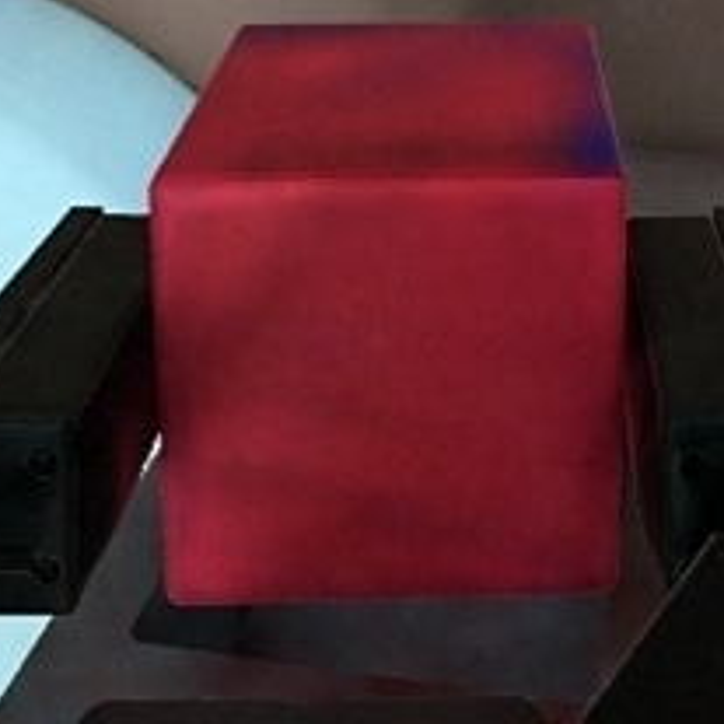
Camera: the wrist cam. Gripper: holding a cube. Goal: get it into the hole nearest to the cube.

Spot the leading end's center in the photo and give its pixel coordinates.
(408,458)

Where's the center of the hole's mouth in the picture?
(417,489)

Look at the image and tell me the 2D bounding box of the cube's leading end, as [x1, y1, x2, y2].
[163, 343, 619, 614]

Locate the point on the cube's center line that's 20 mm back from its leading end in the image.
(406,312)

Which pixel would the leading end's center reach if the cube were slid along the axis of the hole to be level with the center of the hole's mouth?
(409,490)

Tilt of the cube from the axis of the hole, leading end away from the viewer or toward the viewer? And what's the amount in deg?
5° toward

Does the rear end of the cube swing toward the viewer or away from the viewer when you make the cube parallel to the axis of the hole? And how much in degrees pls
5° toward

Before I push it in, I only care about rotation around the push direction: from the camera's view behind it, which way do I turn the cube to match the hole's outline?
Clockwise

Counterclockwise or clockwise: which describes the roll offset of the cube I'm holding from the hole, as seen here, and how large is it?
Counterclockwise, 12°.

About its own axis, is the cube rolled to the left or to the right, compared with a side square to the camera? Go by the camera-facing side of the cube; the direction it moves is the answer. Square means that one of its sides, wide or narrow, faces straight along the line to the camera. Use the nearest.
Left

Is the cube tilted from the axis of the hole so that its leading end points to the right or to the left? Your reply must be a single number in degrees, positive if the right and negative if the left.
-2

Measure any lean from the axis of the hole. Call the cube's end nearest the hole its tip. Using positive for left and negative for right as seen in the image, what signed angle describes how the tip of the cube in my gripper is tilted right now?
2°

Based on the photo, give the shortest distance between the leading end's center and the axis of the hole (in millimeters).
1.0
